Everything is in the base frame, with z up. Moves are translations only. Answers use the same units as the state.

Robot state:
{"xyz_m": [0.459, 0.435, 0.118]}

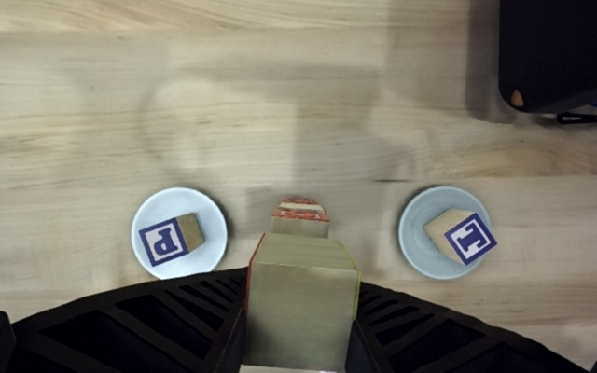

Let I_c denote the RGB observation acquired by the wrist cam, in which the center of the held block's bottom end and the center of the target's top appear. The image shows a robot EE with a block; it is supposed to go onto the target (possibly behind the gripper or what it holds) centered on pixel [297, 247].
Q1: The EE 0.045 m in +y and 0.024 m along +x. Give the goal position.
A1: [0.483, 0.480, 0.118]
